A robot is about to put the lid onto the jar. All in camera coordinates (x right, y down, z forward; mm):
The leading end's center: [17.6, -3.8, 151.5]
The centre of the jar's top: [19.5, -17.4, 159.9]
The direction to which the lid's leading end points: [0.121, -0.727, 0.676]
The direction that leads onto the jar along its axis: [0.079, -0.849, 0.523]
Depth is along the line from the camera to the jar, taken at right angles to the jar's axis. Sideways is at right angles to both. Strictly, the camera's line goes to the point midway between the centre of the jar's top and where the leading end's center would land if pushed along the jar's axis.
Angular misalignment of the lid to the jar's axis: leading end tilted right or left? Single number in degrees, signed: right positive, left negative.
2
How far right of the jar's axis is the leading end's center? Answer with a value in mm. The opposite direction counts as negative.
-0.7
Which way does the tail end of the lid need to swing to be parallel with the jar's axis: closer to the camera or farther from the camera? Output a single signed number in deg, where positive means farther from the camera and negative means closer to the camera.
11
